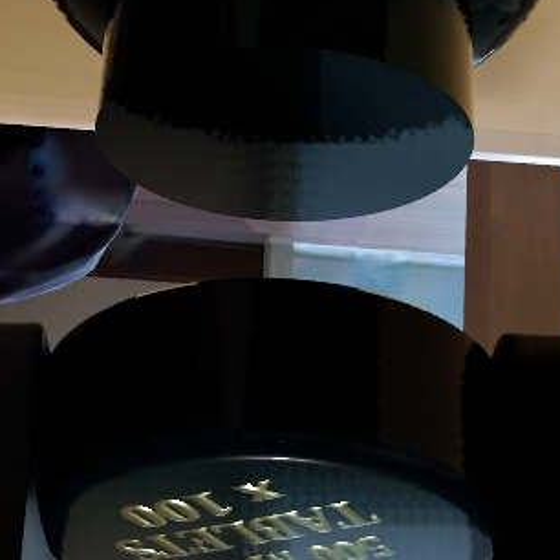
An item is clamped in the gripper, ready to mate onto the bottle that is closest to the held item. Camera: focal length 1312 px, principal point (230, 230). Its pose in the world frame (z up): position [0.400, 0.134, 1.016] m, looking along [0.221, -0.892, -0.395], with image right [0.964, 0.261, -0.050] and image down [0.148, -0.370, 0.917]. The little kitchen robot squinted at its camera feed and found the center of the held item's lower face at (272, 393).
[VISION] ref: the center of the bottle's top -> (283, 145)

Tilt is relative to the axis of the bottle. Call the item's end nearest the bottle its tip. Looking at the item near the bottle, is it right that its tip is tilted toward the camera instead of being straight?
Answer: No
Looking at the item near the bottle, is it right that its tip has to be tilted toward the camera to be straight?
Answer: Yes
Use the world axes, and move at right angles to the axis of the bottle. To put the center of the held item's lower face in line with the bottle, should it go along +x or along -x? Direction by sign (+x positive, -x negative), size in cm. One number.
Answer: -0.46
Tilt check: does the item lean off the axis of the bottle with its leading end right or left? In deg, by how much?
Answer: 0 degrees
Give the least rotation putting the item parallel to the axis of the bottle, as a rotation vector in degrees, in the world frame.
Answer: [10, 3, 0]
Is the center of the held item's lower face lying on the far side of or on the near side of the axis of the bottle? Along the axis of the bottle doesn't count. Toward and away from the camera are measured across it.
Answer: far side
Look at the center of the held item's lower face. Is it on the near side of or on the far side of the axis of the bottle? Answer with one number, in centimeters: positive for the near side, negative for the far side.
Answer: -1.72
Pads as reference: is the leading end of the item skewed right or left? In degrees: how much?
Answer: 2 degrees right
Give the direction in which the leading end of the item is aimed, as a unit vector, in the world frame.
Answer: [0.04, -0.18, -0.98]
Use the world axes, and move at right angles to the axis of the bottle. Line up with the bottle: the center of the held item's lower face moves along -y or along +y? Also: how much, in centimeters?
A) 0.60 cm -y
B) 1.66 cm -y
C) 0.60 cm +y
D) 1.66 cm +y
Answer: D
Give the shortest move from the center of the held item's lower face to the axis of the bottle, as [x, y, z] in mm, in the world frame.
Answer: [-4.6, 16.6, 0.0]
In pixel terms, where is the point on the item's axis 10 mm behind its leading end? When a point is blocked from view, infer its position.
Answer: (268, 500)
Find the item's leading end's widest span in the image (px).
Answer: 457
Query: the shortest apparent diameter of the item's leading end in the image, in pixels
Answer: 208
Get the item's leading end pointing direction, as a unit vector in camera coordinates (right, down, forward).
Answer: [0.05, -0.83, 0.55]
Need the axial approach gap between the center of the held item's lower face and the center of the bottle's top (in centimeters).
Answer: 1.56
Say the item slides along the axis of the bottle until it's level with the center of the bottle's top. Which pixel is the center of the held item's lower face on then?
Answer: (278, 230)
